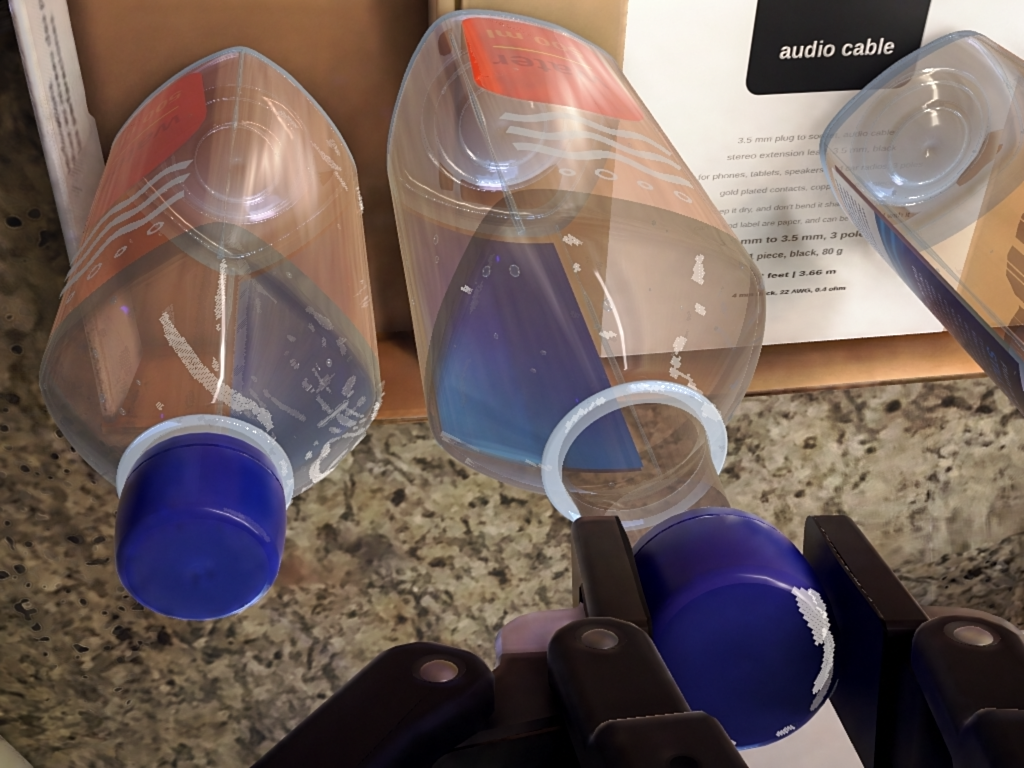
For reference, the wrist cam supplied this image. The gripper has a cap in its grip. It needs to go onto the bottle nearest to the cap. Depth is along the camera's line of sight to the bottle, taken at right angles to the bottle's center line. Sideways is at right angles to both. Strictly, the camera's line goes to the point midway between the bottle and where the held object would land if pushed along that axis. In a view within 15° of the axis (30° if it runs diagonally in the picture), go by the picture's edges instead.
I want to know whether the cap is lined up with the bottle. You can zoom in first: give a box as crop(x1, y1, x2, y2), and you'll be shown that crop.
crop(540, 328, 980, 768)
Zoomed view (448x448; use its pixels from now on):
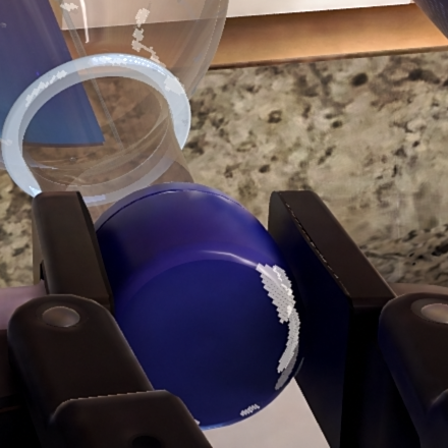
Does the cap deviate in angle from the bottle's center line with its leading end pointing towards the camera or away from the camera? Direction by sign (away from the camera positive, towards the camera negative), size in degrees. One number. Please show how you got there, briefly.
If it were straight, the cap would be seen about 50° from end-on
It's seen about 29° from end-on
Its tail end leans 50 - 29 = 21° towards the camera, so its leading end points away from the camera
Answer: 21
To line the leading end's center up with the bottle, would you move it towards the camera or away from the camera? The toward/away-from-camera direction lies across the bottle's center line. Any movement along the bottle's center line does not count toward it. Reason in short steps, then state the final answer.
Leading end at [171, 270], bottle at [125, 208]
Gap along the axis ≈ 11.9 mm
Pushed straight on, it lands at [148, 215]
Its miss has a component of 14.5 px away from the camera
Scale that way ≈ 4.35 px/mm
Offset = 14.5 / 4.35 = 3.3 mm
Answer: towards
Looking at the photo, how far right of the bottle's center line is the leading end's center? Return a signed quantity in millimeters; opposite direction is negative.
2.9
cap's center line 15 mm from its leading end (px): [193, 319]
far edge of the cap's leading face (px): [204, 350]
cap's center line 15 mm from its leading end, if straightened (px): [204, 348]
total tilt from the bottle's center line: 22°
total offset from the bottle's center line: 4.4 mm
